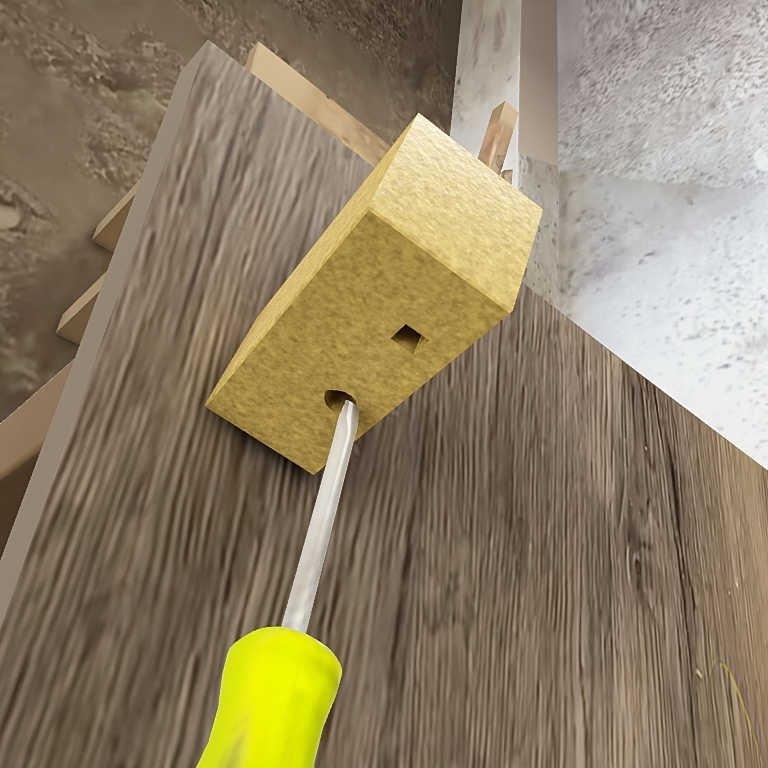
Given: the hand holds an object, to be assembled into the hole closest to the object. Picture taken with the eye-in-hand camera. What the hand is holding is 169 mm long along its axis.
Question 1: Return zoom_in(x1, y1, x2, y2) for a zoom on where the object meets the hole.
zoom_in(280, 340, 410, 470)
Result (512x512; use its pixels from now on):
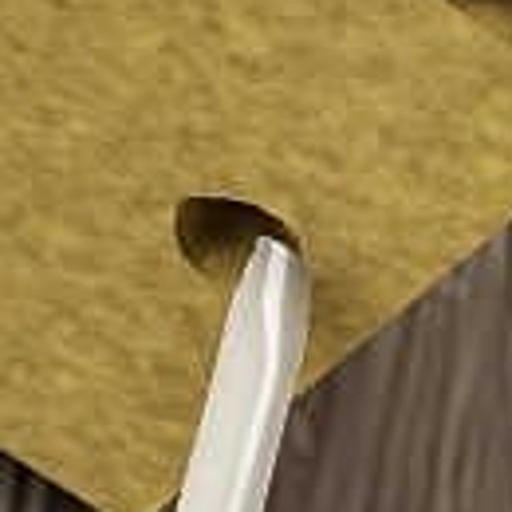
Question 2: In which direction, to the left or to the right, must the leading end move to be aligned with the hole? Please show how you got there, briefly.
Leading end at (286, 255), hole at (239, 246)
Gap along the axis ≈ 0.8 mm
Pushed straight in, it lands at (290, 247)
Its miss has a component of 46.8 px to the right
Scale that way ≈ 14.95 px/mm
Offset = 46.8 / 14.95 = 3.1 mm
Final answer: left
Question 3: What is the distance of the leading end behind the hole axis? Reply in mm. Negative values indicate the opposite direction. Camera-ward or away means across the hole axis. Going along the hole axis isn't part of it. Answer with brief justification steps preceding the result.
Leading end at (286, 255), hole at (239, 246)
Gap along the axis ≈ 0.8 mm
Pushed straight in, it lands at (290, 247)
Its miss has a component of 20.0 px toward the viewer
Scale that way ≈ 9.2 px/mm
Offset = 20.0 / 9.2 = 2.2 mm
Final answer: -2.2
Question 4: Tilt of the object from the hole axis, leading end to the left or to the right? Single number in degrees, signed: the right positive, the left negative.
-6
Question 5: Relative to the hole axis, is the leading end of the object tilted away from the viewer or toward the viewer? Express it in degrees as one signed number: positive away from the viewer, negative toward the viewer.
+11
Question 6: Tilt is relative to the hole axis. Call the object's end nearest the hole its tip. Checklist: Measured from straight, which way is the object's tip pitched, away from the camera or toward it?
The tip is pitched 11° away from the camera.
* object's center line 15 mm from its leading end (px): (246, 409)
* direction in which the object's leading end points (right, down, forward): [0.14, -0.62, 0.77]
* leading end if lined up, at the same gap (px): (235, 255)
